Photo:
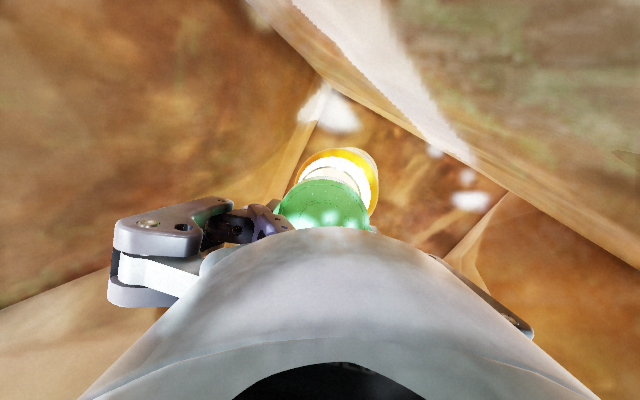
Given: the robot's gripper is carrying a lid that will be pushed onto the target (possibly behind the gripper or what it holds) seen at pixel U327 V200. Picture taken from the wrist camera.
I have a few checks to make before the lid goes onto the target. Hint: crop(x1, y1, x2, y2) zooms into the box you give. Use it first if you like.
crop(250, 130, 420, 300)
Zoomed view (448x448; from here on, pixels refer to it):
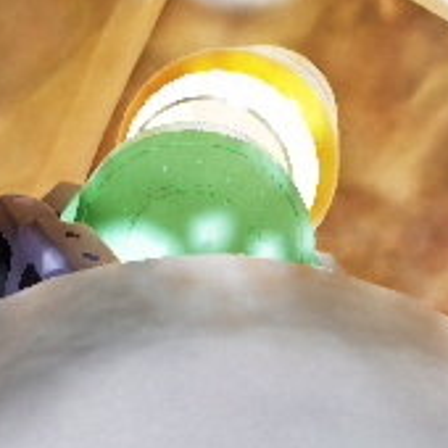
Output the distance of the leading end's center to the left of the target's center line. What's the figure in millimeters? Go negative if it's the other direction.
0
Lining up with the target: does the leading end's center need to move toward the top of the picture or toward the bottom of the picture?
Up
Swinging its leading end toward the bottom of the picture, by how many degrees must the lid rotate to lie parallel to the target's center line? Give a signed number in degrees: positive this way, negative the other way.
1
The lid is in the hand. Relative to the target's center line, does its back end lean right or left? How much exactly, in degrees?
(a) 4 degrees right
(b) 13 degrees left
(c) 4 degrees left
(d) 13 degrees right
d
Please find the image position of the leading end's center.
[190, 232]
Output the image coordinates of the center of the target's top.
[205, 184]
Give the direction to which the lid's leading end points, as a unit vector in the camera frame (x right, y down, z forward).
[0.01, -0.24, 0.97]
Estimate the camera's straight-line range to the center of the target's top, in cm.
20.2 cm
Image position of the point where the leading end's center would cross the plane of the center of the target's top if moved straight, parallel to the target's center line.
[205, 214]
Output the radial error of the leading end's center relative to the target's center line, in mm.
11
